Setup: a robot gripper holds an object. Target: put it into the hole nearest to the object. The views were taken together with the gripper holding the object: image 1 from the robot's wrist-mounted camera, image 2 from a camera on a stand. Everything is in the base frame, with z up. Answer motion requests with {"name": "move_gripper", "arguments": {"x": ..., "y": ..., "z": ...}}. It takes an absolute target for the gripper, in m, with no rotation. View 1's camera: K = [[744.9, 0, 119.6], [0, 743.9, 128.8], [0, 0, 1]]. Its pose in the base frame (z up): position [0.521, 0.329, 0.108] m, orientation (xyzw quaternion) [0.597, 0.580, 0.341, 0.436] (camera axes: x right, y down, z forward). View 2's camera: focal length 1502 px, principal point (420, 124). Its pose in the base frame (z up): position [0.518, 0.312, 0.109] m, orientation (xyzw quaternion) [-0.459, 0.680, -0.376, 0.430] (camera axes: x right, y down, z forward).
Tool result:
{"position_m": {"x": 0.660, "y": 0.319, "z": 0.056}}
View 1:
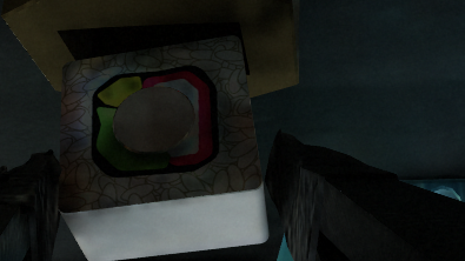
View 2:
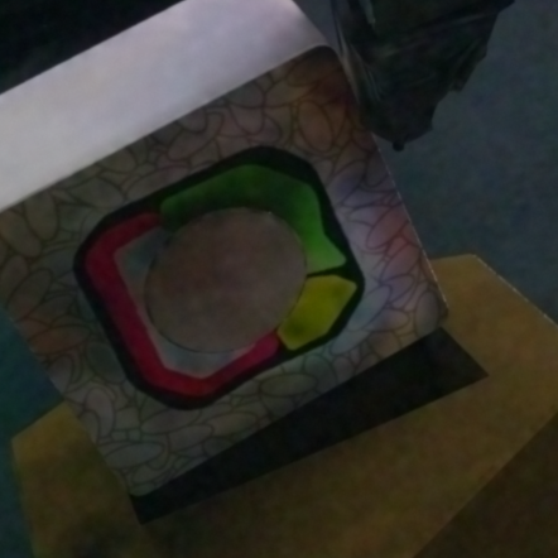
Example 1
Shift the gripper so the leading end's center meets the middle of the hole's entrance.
{"name": "move_gripper", "arguments": {"x": 0.660, "y": 0.318, "z": 0.050}}
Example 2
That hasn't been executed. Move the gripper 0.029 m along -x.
{"name": "move_gripper", "arguments": {"x": 0.631, "y": 0.319, "z": 0.056}}
